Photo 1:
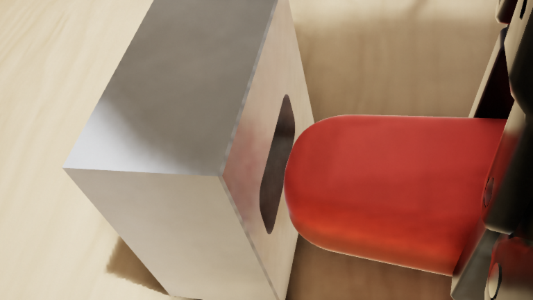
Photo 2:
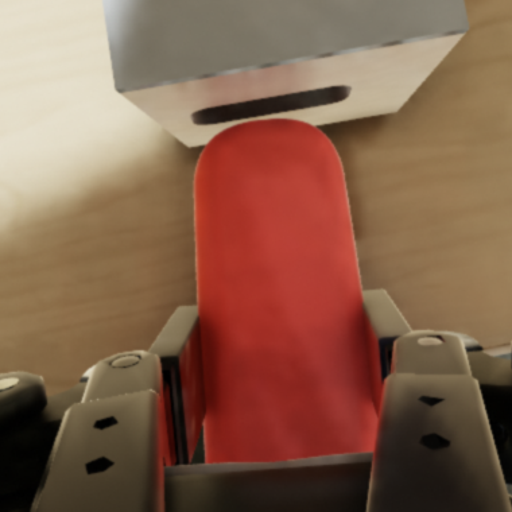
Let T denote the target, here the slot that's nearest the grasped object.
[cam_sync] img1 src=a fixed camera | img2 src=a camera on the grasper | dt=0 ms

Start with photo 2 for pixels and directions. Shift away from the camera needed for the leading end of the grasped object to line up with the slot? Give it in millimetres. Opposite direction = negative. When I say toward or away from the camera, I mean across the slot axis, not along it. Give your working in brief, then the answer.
Photo 2: leading end at (263, 123), slot at (270, 106)
Photo 1: leading end at (290, 173), slot at (278, 161)
Let g be the gap along the axis, d the offset away from photo 2's camera, and s the offset to the right in photo 2
s ≈ -2.3 mm
In photo 2 it looks 3.9 mm out along the axis: 0.97 g + 0.23 d = 3.9
In photo 1 it looks 3.3 mm across the axis (down is positive): 0.61 d - 0.79 s = 3.3
Solving: g = 3.4 mm, d = 2.4 mm
Final answer: -2.4
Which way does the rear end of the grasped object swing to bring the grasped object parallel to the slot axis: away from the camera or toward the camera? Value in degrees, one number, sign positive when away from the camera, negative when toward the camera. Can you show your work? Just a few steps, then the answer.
If it were straight, the grasped object would be seen about 78° from end-on
It's seen about 78° from end-on
Its rear end leans 78 - 78 = 0°
Final answer: 0
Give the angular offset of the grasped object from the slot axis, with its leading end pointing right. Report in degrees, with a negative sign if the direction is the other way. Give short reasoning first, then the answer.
Leading end at (263, 123)
50 mm back along its center line: (282, 326)
If it were straight, that would be at (297, 324)
The difference has a component of 14.3 px left
At about 4.13 px/mm, that's 14.3 / 4.13 = 3.5 mm
Its rear end leans asin(3.5 / 50) = 4° that way, so its leading end points right
Final answer: 4
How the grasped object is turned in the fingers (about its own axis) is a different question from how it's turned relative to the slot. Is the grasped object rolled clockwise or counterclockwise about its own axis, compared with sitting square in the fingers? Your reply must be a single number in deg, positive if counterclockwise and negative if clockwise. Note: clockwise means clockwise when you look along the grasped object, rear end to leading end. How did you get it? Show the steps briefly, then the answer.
Across its leading end, its midline runs from (221, 128) to (305, 119)
Square in the fingers, that would run from (221, 127) to (305, 119)
So it's rolled about 1° counterclockwise
Final answer: 1
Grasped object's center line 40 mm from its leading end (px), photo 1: (444, 190)
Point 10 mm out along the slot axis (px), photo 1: (314, 162)
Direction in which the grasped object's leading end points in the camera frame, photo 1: [-0.94, -0.09, 0.34]
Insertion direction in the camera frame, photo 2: [-0.16, -0.98, 0.08]
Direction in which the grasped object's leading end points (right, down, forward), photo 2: [-0.10, -0.99, 0.08]
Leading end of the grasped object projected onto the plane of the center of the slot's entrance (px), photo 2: (261, 110)
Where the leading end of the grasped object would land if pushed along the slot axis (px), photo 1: (278, 173)
